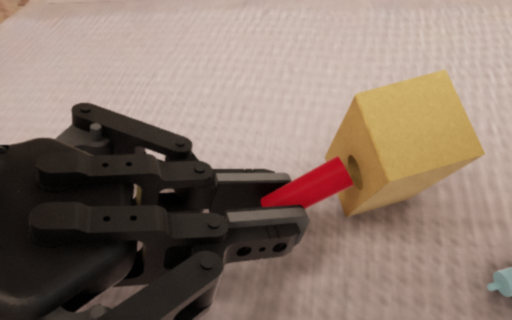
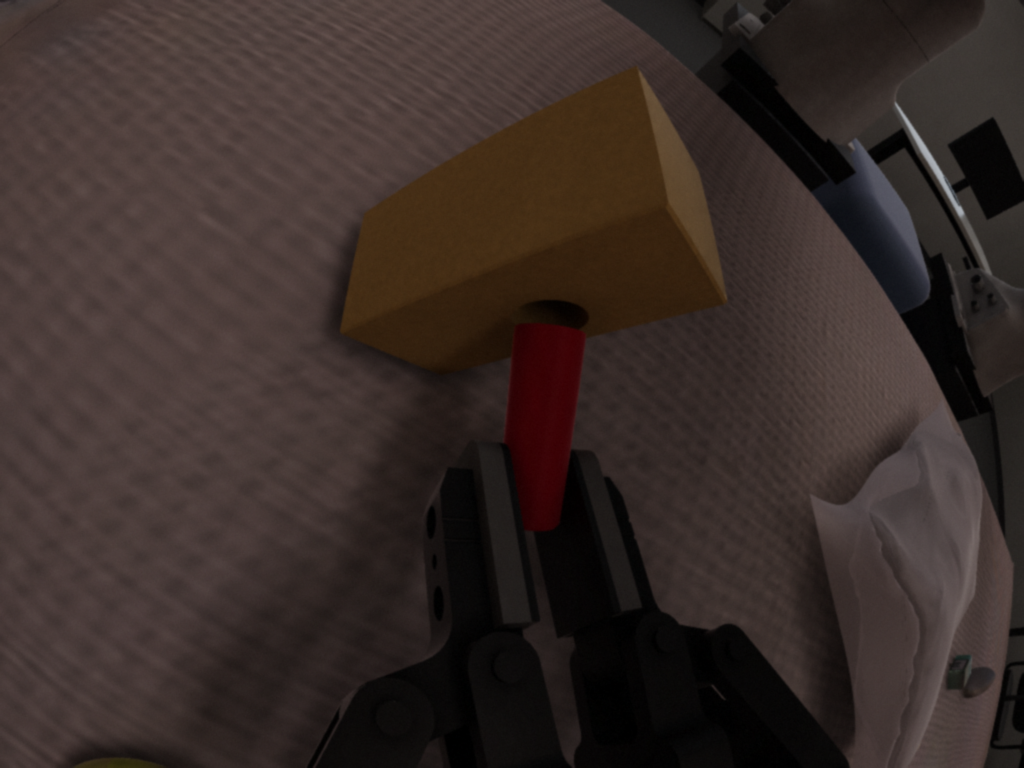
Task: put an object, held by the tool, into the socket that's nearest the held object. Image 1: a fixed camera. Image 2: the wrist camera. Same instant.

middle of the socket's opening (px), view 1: (355, 172)
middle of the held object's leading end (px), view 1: (345, 170)
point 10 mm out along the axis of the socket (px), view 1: (333, 178)
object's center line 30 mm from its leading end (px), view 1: (286, 201)
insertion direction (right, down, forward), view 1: [0.96, -0.27, 0.07]
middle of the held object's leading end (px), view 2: (550, 330)
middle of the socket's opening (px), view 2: (550, 318)
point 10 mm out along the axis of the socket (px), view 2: (550, 361)
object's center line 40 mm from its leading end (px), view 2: (527, 522)
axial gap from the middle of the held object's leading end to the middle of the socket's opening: 4 mm
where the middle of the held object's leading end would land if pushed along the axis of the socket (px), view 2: (550, 313)
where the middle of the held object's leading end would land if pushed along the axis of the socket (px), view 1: (354, 168)

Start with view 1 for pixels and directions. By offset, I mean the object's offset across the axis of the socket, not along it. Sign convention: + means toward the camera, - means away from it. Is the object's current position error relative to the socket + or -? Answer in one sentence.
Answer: The error is +.

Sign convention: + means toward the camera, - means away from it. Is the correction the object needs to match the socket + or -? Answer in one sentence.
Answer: The correction is -.

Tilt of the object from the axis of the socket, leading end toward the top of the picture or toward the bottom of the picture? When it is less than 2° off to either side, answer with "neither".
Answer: up

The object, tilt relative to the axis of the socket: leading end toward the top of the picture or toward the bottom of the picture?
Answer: up

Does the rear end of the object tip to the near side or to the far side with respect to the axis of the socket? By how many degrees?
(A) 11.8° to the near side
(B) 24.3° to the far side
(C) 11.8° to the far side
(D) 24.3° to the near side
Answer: C

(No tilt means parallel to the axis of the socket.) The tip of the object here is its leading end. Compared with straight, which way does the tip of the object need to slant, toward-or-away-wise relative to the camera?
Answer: Away from the camera
